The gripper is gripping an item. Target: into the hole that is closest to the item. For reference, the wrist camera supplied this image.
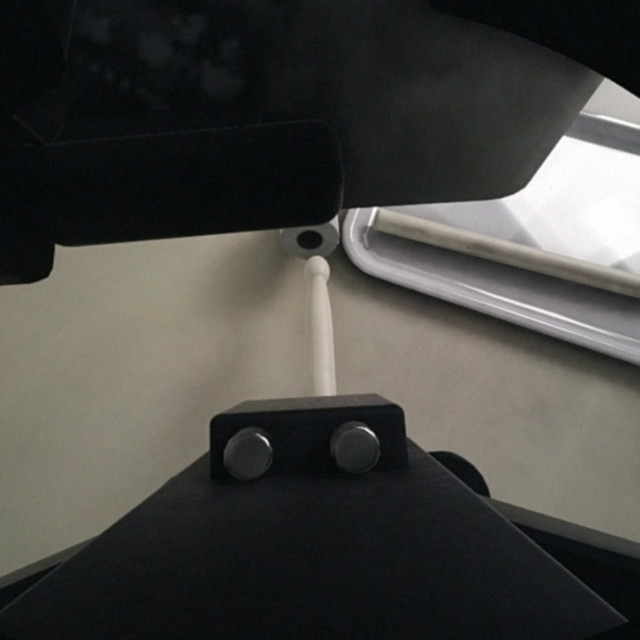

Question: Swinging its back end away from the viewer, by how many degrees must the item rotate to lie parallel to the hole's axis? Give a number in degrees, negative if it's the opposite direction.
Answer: 0
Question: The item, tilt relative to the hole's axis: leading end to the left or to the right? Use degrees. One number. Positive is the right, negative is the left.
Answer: 0
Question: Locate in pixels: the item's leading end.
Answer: (316, 258)
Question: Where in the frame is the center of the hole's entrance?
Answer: (309, 240)
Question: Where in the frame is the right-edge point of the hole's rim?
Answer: (322, 239)
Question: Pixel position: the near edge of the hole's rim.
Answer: (309, 230)
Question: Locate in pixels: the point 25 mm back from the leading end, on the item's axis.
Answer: (317, 293)
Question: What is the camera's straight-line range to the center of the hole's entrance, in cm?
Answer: 19.7 cm
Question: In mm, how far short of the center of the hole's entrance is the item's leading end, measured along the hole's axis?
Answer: 14.5 mm
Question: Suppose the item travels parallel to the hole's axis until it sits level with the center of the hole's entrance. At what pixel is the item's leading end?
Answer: (315, 240)
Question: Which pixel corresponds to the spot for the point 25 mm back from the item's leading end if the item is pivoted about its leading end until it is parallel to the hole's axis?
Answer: (317, 293)
